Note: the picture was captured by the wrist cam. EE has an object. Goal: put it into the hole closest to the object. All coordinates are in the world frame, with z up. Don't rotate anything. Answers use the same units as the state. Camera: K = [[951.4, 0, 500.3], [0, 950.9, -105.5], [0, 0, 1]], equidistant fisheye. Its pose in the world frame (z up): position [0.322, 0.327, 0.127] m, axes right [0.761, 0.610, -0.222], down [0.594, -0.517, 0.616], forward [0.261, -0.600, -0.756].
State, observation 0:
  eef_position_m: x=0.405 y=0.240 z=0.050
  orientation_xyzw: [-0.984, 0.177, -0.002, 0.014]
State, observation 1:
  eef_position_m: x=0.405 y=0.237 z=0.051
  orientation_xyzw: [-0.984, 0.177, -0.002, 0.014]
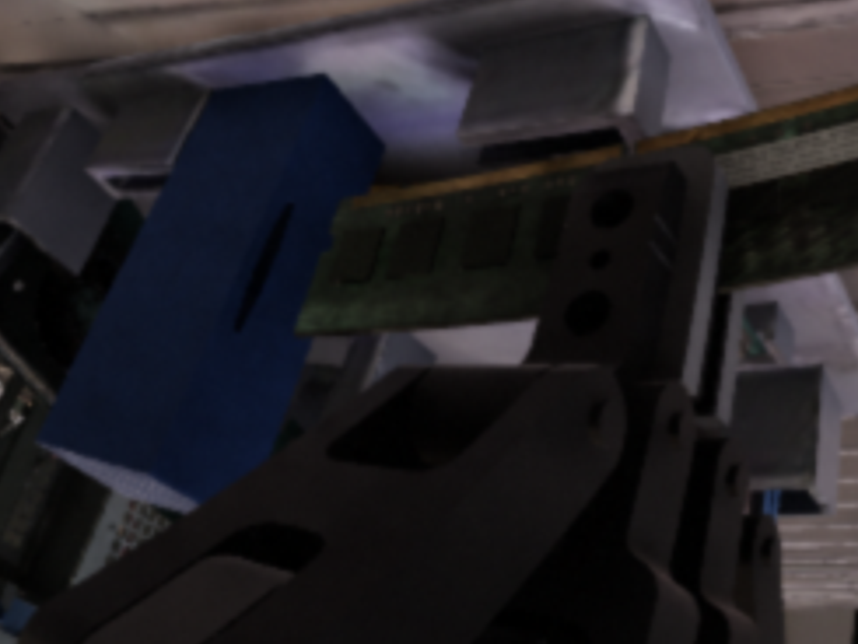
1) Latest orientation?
[-0.984, 0.177, -0.002, 0.014]

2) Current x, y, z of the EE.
x=0.405 y=0.237 z=0.051

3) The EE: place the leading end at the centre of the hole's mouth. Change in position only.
x=-0.006 y=-0.013 z=0.000

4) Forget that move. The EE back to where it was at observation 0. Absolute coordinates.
x=0.405 y=0.240 z=0.050
